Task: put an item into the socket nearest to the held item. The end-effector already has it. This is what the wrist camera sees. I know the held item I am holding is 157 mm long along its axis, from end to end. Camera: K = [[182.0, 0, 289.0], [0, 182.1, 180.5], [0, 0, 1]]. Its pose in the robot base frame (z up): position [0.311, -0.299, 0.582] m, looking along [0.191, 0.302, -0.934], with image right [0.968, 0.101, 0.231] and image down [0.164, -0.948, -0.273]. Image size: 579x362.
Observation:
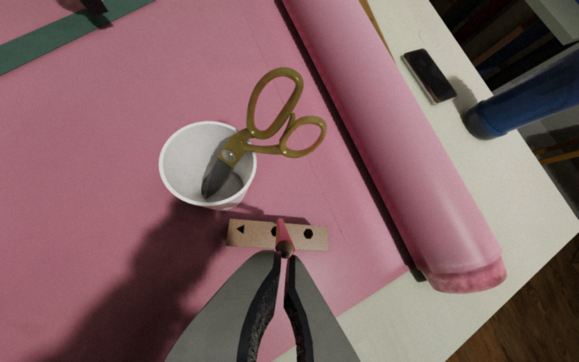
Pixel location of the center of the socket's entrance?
(276, 231)
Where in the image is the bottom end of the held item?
(280, 221)
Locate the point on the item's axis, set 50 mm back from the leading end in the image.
(280, 225)
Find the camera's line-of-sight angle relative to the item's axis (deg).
5°
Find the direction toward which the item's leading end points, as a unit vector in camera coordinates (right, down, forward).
[-0.07, 0.14, 0.99]
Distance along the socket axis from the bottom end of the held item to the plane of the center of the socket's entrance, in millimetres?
Can't tell exactly from nearly end-on: probably 0 to 18 mm. A look from the side would help.
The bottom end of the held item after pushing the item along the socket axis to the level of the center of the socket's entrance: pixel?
(279, 221)
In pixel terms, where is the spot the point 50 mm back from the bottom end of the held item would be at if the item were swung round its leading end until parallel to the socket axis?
(289, 218)
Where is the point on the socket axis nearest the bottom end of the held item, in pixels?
(276, 231)
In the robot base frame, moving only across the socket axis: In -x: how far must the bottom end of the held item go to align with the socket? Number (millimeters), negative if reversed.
3
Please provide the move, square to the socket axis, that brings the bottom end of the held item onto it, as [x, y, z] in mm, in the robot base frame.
[-3.0, -11.9, 0.0]
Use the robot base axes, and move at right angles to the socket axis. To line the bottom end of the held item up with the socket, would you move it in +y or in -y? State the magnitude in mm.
-y, 12 mm
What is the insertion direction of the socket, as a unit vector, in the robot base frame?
[0.00, 0.00, -1.00]
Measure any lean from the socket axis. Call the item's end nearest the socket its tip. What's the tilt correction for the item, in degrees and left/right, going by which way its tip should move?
9° left
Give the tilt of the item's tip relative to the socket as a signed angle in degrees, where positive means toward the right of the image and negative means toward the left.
+9°
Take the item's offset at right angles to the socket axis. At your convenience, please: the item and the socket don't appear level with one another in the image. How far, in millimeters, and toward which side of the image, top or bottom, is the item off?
Toward the top, 12 mm
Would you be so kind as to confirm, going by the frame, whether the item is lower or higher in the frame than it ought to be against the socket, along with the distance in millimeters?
Higher, 12 mm
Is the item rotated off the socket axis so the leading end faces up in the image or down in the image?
up
